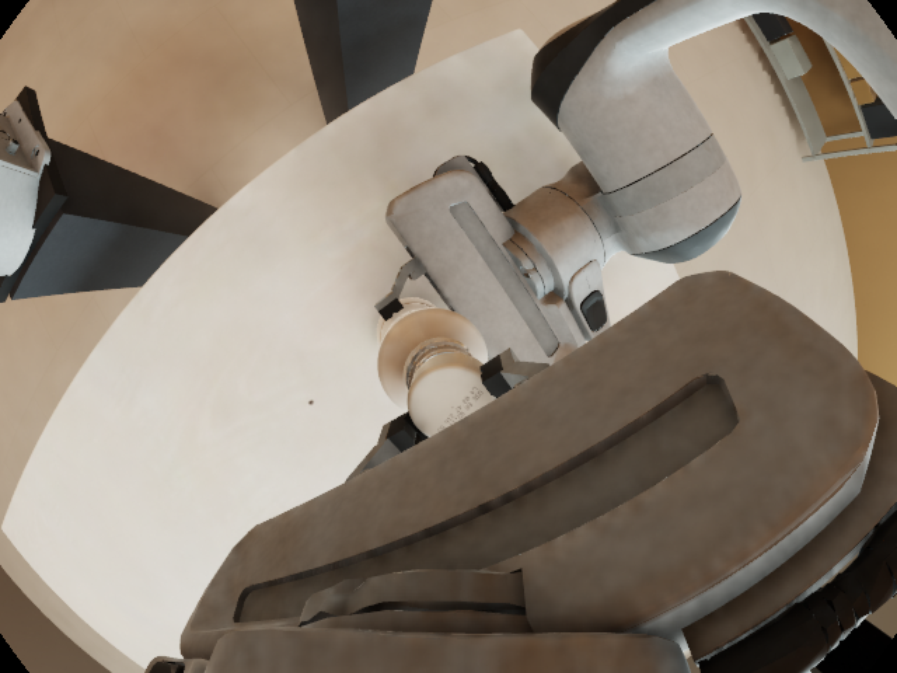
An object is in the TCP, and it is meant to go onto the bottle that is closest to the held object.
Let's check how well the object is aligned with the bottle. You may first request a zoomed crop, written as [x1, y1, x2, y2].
[370, 310, 520, 460]
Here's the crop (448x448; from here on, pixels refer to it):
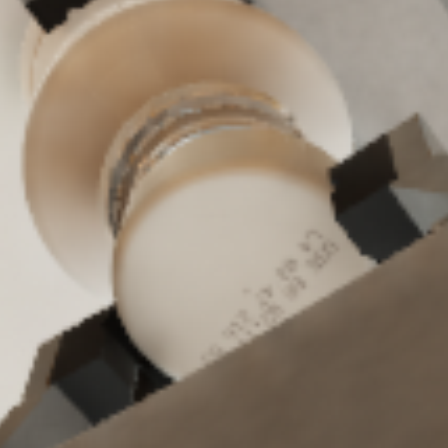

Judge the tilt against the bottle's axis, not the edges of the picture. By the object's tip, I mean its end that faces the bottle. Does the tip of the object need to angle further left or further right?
Further left

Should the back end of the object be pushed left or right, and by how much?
Right, 15°

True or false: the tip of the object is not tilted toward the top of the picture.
False

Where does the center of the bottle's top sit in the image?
(230, 219)

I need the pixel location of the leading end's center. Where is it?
(250, 249)

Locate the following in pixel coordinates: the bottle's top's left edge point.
(128, 225)

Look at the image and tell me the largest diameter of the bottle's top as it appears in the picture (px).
203 px

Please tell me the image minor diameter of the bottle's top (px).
190 px

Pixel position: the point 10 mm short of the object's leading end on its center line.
(246, 280)

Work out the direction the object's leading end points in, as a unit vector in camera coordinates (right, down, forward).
[0.07, -0.29, 0.95]

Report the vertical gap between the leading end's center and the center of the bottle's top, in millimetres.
17.2 mm

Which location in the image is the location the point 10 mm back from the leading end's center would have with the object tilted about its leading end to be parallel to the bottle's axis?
(265, 271)

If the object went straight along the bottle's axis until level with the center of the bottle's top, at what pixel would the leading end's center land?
(227, 217)
